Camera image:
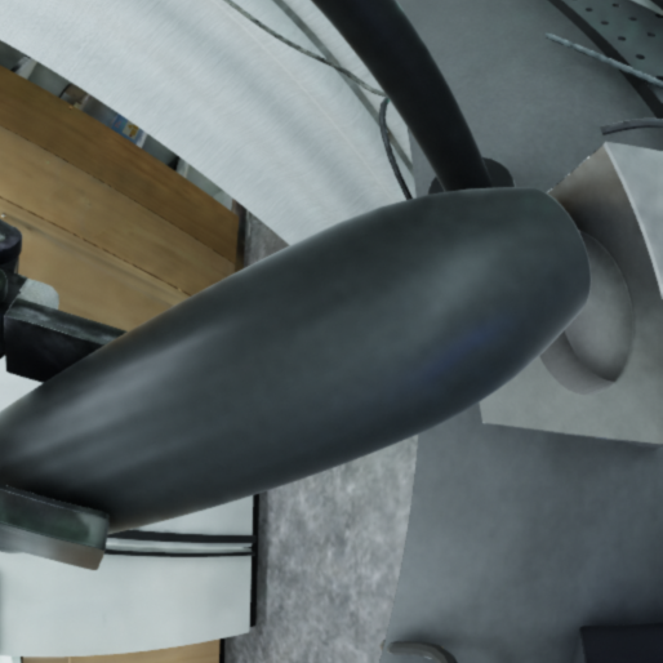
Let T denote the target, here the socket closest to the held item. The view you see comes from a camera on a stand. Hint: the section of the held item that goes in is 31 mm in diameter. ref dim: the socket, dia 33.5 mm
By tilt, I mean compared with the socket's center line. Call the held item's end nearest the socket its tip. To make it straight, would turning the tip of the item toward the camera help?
No
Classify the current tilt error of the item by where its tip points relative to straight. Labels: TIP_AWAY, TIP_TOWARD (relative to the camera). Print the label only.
TIP_TOWARD
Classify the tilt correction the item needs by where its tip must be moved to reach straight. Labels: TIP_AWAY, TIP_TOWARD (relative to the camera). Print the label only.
TIP_AWAY
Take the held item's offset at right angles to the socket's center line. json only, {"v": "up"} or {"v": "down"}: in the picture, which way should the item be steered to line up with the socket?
{"v": "down"}
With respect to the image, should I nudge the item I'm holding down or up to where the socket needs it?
down
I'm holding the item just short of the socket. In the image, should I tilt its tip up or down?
Down
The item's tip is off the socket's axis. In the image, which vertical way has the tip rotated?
Up
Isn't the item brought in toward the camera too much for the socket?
Yes
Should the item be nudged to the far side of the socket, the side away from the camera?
Yes
